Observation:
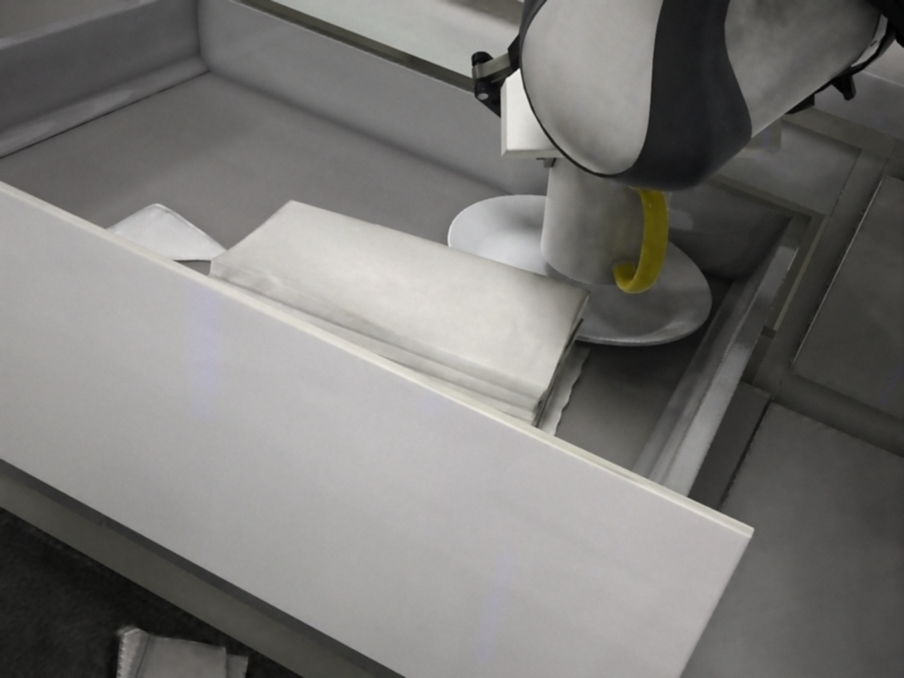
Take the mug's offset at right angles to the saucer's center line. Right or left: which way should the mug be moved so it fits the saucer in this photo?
left

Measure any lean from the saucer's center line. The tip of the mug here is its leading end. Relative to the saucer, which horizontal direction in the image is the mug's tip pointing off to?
Right

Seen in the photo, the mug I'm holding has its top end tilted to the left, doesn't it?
Yes

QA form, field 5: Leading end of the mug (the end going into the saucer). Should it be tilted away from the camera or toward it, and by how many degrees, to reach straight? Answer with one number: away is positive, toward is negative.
-5.6°
